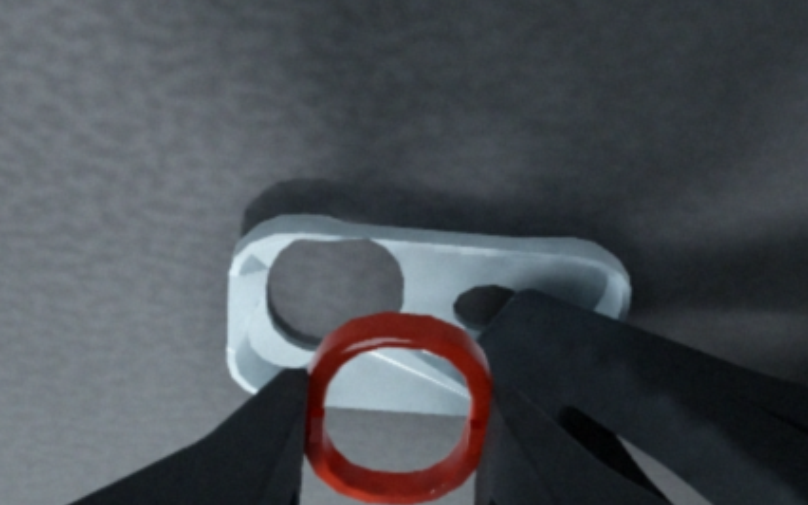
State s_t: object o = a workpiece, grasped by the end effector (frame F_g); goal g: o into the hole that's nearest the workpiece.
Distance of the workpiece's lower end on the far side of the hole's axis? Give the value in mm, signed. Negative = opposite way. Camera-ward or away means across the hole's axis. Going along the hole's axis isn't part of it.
-15
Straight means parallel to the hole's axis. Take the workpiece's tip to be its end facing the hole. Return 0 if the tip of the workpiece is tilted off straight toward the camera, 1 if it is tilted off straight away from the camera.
1
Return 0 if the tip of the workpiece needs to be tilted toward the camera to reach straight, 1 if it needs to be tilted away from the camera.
0
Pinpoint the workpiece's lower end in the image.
(397,401)
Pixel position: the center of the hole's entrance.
(425,331)
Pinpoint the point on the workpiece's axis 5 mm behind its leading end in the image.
(395,432)
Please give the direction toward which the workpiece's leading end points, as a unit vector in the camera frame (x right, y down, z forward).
[-0.02, -0.64, 0.77]
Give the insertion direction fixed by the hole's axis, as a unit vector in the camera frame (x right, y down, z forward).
[-0.02, -0.75, 0.66]
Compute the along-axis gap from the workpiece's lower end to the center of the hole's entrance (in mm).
23
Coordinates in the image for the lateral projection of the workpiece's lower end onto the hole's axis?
(424,472)
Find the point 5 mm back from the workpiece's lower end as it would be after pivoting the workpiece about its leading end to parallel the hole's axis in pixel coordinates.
(396,436)
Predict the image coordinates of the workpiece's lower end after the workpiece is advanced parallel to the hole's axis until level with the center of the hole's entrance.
(400,258)
